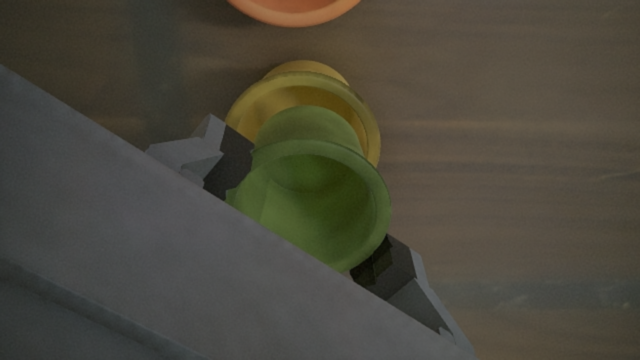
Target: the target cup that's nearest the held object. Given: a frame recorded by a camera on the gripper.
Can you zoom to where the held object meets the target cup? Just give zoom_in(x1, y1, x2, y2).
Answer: zoom_in(160, 0, 460, 300)
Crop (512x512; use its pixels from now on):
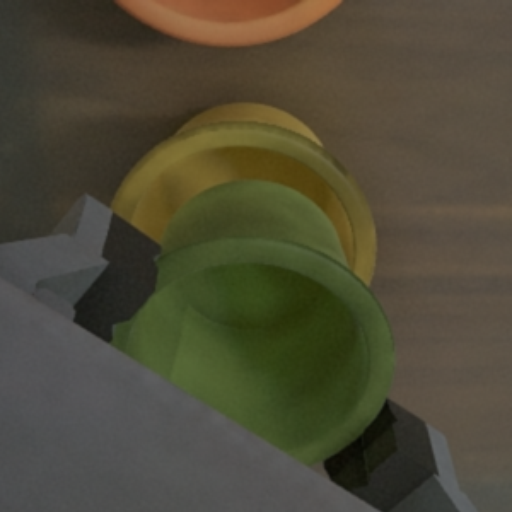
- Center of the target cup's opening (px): [240, 256]
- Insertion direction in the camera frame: [0.01, -0.48, 0.88]
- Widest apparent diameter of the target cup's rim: 229 px
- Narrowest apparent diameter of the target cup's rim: 205 px
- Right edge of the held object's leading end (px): [340, 265]
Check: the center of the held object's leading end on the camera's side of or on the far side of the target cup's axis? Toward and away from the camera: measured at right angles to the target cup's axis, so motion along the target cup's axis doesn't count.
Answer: Camera's side
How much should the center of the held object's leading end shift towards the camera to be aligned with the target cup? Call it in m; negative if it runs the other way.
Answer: -0.0010
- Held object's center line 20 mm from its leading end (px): [249, 313]
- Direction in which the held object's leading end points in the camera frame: [-0.01, -0.54, 0.84]
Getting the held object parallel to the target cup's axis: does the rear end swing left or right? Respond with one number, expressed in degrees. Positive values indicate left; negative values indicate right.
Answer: +1
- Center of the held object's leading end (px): [250, 259]
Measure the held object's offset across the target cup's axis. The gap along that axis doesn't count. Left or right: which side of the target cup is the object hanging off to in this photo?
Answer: right
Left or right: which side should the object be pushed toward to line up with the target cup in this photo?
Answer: left
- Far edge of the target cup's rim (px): [233, 353]
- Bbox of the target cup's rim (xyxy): [126, 147, 354, 353]
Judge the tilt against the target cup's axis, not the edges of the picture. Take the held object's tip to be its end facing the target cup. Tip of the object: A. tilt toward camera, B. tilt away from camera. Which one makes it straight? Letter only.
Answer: B
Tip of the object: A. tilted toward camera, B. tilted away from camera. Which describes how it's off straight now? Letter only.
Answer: A
